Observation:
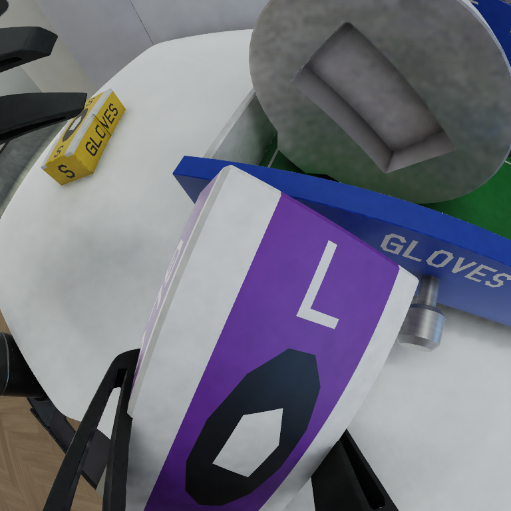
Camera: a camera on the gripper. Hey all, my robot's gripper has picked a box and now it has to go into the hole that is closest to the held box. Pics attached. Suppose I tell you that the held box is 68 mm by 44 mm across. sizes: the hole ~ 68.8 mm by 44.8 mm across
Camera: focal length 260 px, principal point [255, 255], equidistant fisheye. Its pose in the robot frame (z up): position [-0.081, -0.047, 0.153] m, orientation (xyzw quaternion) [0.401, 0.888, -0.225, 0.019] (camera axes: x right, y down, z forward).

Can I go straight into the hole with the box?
No. Swing the box's back end 6° left and 13° to the near side, pivoting on its leading end. Move the box 4.0 mm to the near side. Then push it straight in.
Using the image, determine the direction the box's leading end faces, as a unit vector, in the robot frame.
[-0.94, -0.26, 0.24]
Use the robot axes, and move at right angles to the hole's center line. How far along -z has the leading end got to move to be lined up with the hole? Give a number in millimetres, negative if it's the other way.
-3.8
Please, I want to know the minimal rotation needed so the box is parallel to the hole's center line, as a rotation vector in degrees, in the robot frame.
[3, -14, -3]
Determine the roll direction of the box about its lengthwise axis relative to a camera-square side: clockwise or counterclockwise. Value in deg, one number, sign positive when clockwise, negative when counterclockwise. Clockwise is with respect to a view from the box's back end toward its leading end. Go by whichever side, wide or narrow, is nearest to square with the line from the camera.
+28
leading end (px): [308, 230]
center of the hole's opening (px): [373, 108]
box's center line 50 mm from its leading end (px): [245, 371]
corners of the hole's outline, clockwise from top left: [346, 19], [456, 150], [384, 174], [288, 81]
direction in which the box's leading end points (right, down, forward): [0.40, -0.92, 0.03]
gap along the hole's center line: 66.1 mm
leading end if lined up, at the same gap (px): [312, 226]
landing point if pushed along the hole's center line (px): [369, 114]
